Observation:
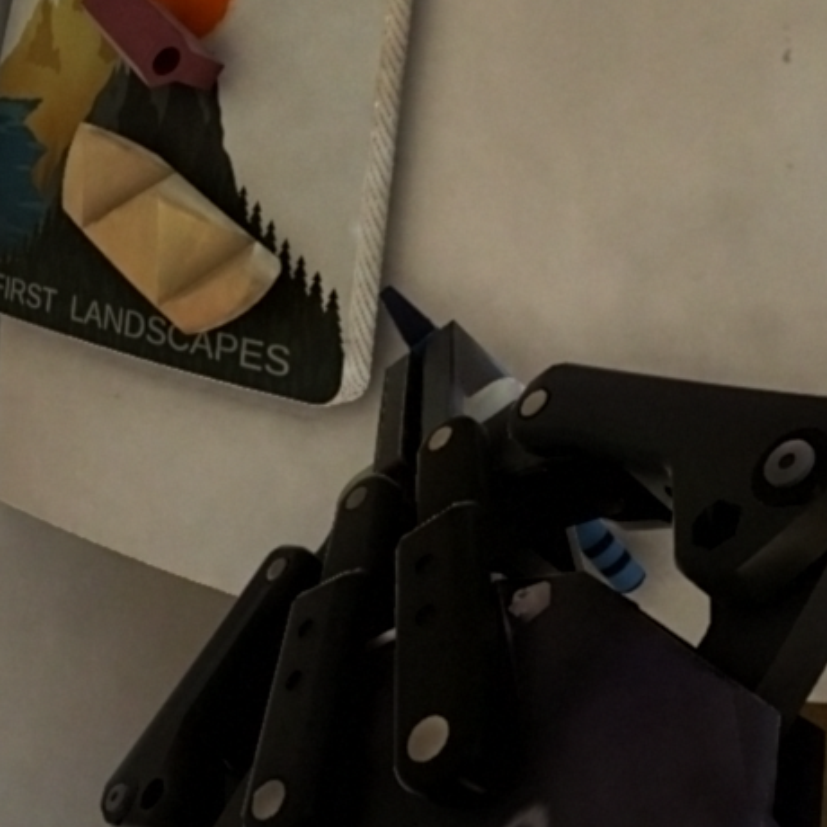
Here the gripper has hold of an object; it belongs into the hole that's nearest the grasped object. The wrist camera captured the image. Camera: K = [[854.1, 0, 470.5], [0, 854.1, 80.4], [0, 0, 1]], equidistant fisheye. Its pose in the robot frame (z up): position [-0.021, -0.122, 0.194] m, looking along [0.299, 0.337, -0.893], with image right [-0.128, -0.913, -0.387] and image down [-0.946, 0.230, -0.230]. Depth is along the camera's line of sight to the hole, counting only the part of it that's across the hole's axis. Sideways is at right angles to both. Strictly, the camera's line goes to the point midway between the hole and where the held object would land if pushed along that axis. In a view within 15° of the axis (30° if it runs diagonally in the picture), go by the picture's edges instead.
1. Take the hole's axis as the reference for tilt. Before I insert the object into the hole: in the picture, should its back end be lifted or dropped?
Lifted

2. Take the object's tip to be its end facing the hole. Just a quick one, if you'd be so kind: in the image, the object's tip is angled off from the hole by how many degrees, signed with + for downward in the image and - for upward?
-8.8°

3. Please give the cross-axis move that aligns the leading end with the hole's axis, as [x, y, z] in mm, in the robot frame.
[1.3, -1.4, -0.7]

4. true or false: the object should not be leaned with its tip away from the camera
false

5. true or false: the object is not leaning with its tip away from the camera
true

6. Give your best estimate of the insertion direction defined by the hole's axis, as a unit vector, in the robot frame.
[0.73, 0.68, 0.00]

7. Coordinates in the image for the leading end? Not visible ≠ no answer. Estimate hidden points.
(383, 288)

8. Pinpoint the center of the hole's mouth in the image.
(166, 61)

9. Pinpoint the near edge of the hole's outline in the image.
(158, 53)

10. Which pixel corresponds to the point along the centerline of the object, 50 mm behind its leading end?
(533, 470)

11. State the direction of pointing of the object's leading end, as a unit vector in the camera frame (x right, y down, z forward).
[-0.62, -0.77, 0.12]

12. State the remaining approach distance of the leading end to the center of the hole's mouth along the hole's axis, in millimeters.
86.6 mm

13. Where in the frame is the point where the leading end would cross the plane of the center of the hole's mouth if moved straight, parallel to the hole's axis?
(160, 66)

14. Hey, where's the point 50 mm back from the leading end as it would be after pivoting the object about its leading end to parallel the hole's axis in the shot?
(565, 451)

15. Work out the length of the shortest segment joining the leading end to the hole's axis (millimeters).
2.0 mm
